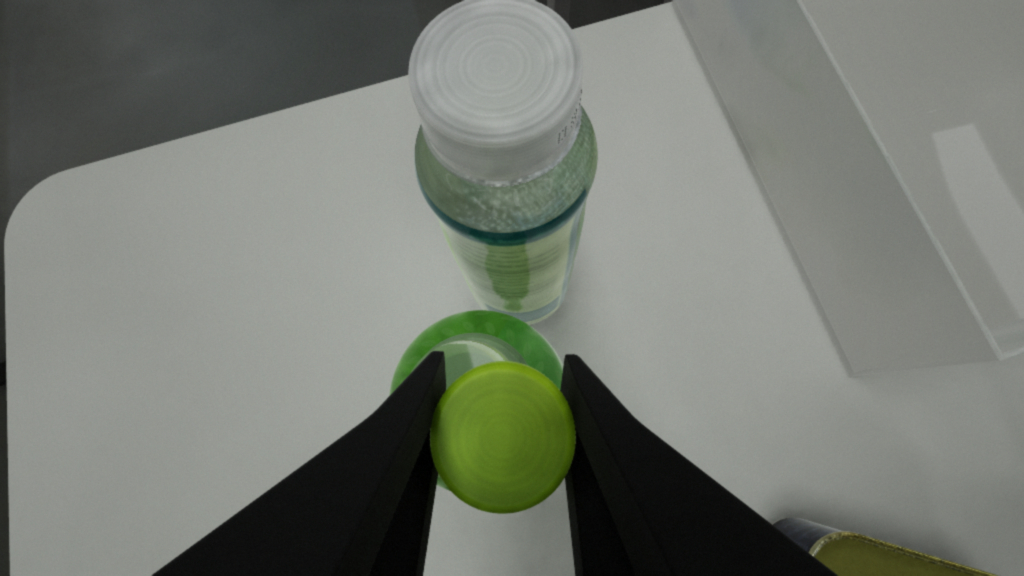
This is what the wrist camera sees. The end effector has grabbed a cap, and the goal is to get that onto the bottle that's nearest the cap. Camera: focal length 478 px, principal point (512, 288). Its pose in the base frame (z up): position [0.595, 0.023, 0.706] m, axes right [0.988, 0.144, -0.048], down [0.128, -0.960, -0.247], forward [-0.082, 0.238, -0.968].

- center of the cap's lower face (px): (503, 429)
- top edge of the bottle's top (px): (456, 342)
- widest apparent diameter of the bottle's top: 105 px
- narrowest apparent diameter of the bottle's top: 100 px
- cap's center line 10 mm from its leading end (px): (503, 435)
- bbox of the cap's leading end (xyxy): [435, 361, 570, 501]
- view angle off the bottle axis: 9.6°
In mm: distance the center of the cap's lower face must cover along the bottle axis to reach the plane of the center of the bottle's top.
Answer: Can't tell exactly from nearly end-on: about 10 to 23 mm. A side view would help.
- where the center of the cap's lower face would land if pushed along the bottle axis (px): (506, 427)
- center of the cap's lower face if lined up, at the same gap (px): (446, 392)
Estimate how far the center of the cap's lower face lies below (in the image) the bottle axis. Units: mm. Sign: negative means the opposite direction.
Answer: +8.1
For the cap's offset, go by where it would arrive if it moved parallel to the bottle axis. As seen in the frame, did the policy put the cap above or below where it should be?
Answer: Below
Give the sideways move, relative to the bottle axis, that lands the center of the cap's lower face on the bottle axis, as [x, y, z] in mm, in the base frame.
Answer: [-14.0, 6.1, 0.0]
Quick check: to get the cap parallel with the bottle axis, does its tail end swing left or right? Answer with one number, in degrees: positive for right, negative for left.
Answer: -3.6
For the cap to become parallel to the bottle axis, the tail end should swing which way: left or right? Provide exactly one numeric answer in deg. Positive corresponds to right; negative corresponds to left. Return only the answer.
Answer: -3.6
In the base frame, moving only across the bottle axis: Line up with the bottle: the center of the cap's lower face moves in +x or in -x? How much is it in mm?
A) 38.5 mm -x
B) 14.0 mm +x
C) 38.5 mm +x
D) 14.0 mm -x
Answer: D
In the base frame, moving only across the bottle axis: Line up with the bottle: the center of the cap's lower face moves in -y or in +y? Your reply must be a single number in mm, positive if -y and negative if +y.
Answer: -6.1
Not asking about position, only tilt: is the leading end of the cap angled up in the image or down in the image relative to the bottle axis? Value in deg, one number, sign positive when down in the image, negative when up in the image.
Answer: -4.7
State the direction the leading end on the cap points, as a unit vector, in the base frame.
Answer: [-0.07, 0.07, -0.99]
